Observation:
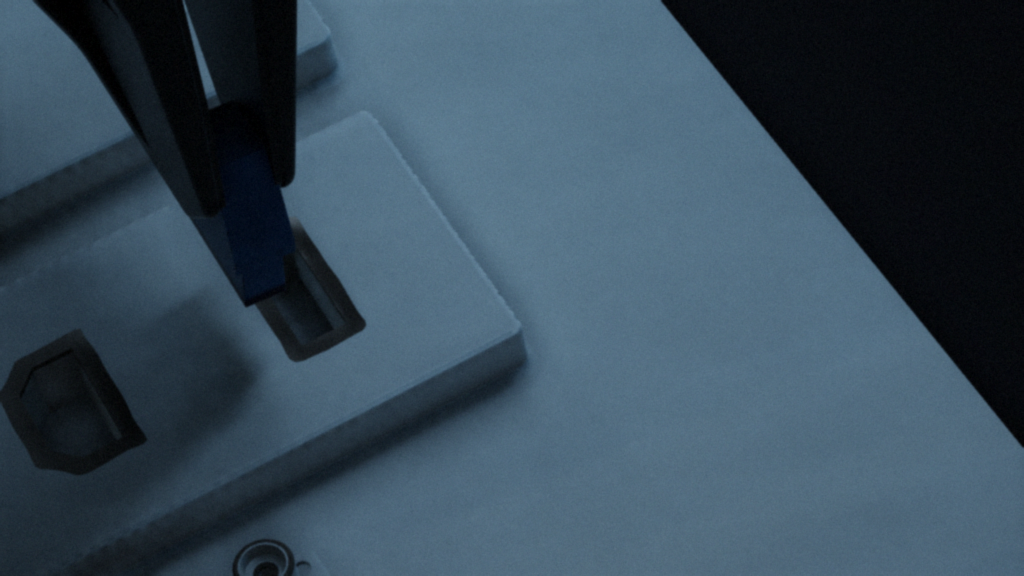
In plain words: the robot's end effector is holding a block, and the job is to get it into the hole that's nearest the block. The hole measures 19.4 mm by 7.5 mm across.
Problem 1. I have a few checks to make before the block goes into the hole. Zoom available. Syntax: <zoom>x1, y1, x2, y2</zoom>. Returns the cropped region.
<zoom>80, 90, 480, 490</zoom>
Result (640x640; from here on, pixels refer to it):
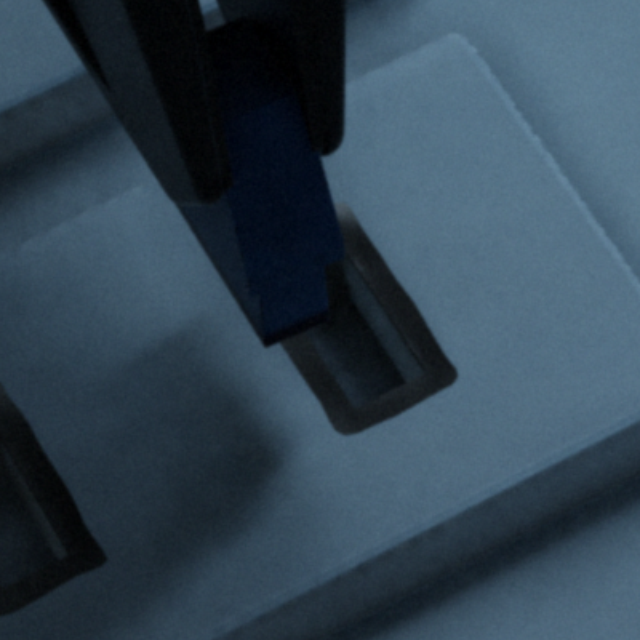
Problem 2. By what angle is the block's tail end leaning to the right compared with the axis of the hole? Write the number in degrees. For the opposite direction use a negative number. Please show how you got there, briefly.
Lower end at [251, 261]
20 mm back along its center line: [236, 119]
If it were straight, that would be at [208, 120]
The difference has a component of 26.5 px to the right
At about 11.71 px/mm, that's 26.5 / 11.71 = 2.3 mm
Its tail end leans asin(2.3 / 20) = 7° that way, so its lower end points to the left
Answer: 7
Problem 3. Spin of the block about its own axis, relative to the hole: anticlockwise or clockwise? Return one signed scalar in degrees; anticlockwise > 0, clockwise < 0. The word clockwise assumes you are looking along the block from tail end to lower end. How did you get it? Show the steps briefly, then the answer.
Across its lower end, its midline runs from [219, 275] to [283, 247]
Matched to the hole, that would run from [219, 274] to [283, 247]
So it's rolled about 0°
Answer: 0
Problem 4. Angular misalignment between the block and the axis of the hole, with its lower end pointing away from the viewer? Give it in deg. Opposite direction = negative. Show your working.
If it were straight, the block would be seen about 39° from end-on
It's seen about 38° from end-on
Its tail end leans 39 - 38 = 1° toward the viewer, so its lower end points away from the viewer
Answer: 1
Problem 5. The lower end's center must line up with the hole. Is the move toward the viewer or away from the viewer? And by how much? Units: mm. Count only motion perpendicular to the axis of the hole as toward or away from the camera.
0.7 mm away
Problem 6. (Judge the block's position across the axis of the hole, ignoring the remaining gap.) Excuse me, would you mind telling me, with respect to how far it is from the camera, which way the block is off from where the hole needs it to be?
Too near the camera
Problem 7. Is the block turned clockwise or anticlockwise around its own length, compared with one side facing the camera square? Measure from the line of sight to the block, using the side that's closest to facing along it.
anticlockwise
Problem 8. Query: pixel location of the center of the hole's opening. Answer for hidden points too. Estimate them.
[343, 319]
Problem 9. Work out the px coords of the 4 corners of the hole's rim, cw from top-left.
[261, 266], [333, 230], [427, 373], [353, 410]
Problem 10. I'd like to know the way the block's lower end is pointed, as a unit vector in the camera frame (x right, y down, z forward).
[0.00, 0.60, 0.80]
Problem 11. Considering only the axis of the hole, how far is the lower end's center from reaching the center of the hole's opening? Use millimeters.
12.6 mm
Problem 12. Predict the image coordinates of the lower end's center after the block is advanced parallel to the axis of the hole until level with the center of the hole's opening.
[276, 345]
